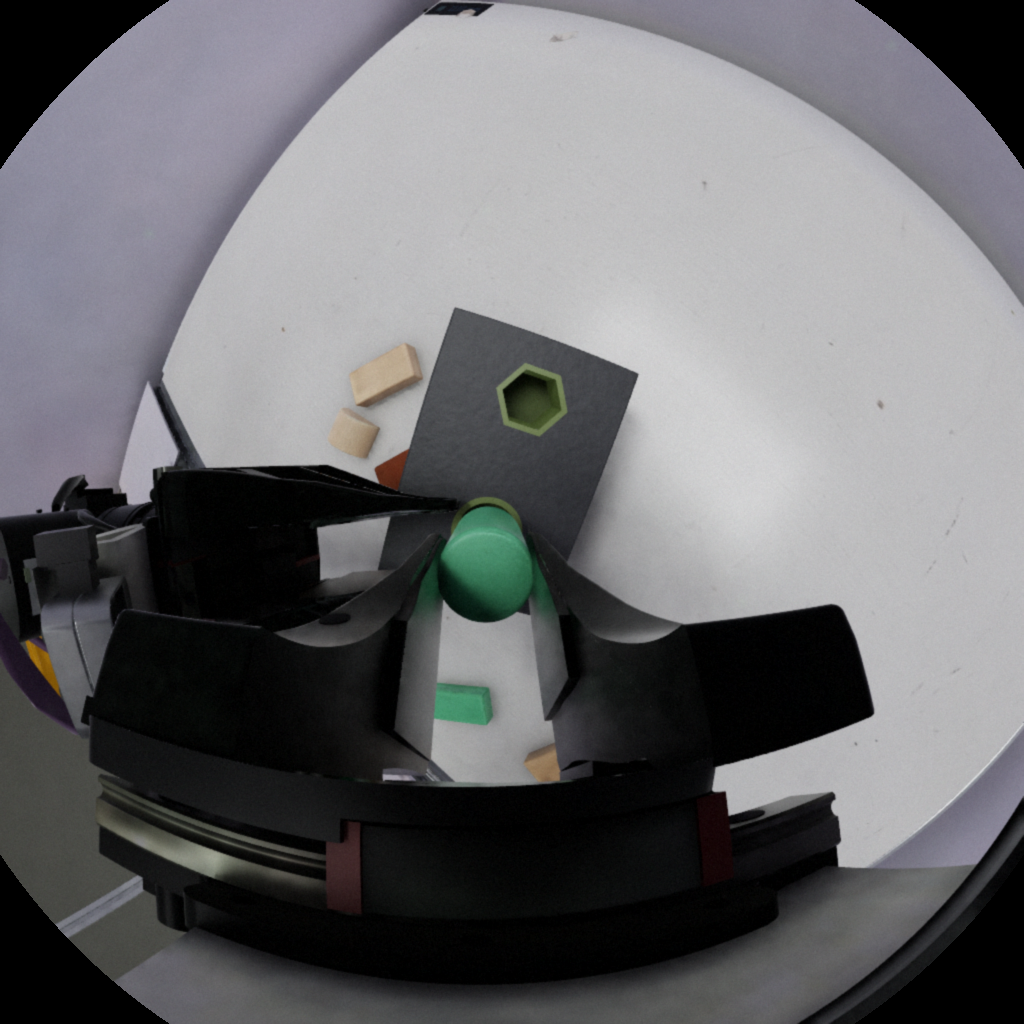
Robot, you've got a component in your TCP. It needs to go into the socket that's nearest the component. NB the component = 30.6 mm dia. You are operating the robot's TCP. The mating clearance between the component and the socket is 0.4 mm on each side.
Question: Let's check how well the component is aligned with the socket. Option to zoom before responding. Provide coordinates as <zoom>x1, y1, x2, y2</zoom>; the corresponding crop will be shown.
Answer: <zoom>410, 440, 650, 680</zoom>
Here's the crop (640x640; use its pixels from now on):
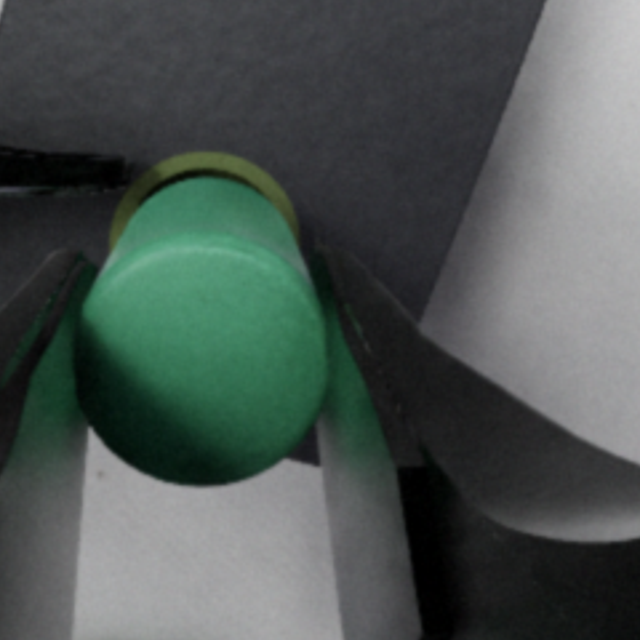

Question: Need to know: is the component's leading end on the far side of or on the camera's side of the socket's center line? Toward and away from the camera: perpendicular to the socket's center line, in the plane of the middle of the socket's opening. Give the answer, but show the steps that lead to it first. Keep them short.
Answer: Leading end at (207, 267), socket at (204, 245)
Gap along the axis ≈ 33.7 mm
Pushed straight in, it lands at (207, 206)
Its miss has a component of 38.8 px towards the camera
Scale that way ≈ 4.84 px/mm
Offset = 38.8 / 4.84 = 8.0 mm
Answer: camera's side

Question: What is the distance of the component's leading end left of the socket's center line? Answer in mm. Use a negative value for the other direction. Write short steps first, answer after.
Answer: Leading end at (207, 267), socket at (204, 245)
Gap along the axis ≈ 33.7 mm
Pushed straight in, it lands at (207, 206)
Its miss has a component of 2.3 px right
Scale that way ≈ 5.11 px/mm
Offset = 2.3 / 5.11 = 0.5 mm
Answer: -0.5

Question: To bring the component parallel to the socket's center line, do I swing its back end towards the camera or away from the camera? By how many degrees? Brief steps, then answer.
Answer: Leading end at (207, 267)
50 mm back along its center line: (203, 340)
If it were straight, that would be at (208, 408)
The difference has a component of 64.8 px towards the camera
At about 7.2 px/mm, that's 64.8 / 7.2 = 9.0 mm
Its back end leans asin(9.0 / 50) = 10° that way, so its leading end points away from the camera
Answer: 10 degrees away
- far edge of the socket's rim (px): (205, 318)
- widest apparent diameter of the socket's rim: 157 px
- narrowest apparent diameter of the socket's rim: 149 px
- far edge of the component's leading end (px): (207, 356)
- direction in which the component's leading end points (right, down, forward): [-0.05, -0.11, 0.99]
